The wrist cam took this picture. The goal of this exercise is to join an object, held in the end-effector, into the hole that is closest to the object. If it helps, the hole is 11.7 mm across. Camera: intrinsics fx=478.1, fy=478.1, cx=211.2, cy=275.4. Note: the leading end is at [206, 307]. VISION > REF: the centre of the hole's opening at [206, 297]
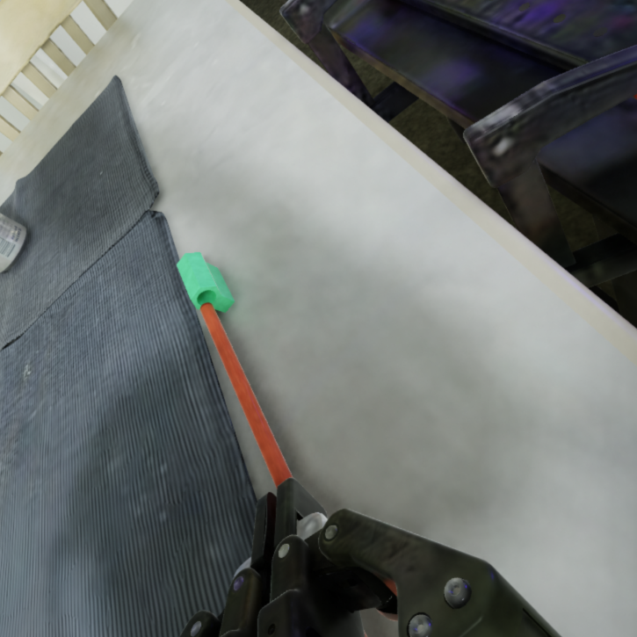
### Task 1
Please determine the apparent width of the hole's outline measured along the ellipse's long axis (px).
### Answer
20 px
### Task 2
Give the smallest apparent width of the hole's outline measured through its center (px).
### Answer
14 px
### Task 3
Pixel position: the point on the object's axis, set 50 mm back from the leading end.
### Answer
[234, 370]
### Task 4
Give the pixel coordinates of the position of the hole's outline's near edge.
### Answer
[203, 291]
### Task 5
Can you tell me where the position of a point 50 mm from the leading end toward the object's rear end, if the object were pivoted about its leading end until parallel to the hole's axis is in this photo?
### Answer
[233, 370]
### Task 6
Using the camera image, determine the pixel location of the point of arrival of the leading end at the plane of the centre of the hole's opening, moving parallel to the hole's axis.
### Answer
[205, 305]
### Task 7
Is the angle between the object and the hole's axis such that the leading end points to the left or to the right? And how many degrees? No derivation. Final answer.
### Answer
0 deg
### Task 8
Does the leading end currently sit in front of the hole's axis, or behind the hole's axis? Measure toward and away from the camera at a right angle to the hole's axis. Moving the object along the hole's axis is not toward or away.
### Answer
behind
